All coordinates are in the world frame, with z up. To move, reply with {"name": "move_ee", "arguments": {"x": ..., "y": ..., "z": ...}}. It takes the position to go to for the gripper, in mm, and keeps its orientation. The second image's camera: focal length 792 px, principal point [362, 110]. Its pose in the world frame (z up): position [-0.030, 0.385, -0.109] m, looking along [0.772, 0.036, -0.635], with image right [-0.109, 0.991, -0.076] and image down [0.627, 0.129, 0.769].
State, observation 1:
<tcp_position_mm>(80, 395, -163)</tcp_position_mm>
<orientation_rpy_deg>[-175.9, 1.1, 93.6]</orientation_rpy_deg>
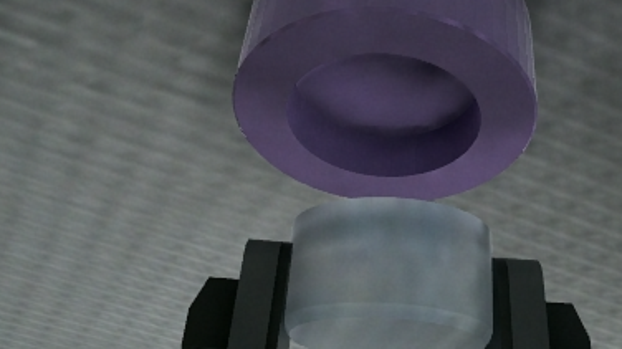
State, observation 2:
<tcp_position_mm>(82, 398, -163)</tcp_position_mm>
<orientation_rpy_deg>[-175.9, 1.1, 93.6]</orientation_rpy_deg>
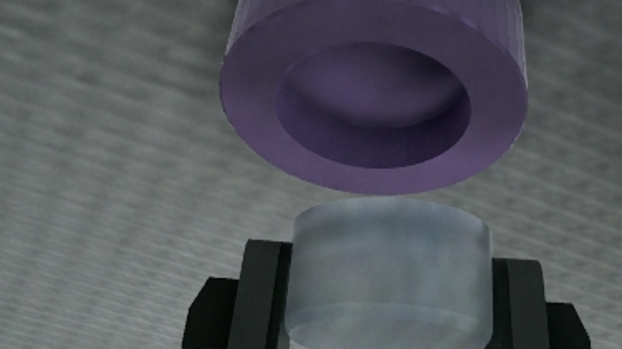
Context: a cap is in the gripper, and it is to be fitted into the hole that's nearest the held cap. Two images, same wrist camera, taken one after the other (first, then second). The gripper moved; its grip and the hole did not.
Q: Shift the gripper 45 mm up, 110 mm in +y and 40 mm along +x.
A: {"name": "move_ee", "arguments": {"x": 122, "y": 508, "z": -118}}

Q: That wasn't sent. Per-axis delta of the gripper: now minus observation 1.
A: (2, 3, 0)
